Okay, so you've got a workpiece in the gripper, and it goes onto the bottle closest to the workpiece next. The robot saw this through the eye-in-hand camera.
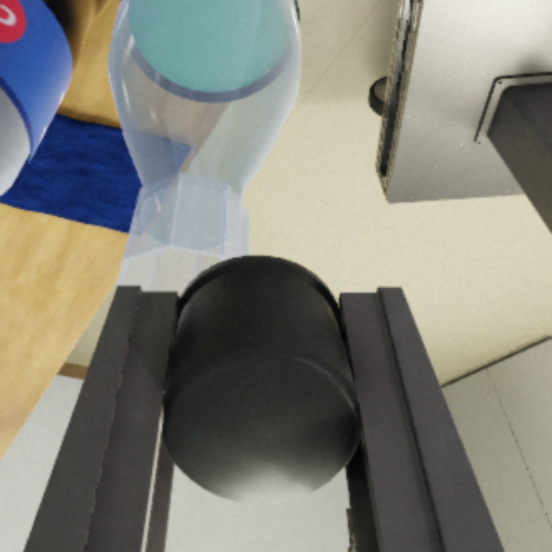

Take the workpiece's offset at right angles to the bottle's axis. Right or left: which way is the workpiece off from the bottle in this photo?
It's off to the right.
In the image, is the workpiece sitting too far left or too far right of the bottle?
Right
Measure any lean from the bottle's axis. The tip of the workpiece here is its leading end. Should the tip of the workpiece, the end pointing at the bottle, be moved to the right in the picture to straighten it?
No
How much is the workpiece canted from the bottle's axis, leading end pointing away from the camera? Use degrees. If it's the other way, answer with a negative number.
25
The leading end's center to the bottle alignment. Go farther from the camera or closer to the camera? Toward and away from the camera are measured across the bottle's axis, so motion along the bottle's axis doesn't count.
closer
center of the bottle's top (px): [181, 285]
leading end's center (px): [256, 330]
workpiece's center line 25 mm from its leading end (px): [260, 431]
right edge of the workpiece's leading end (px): [341, 334]
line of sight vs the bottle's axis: 59°
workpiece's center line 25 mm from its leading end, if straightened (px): [260, 464]
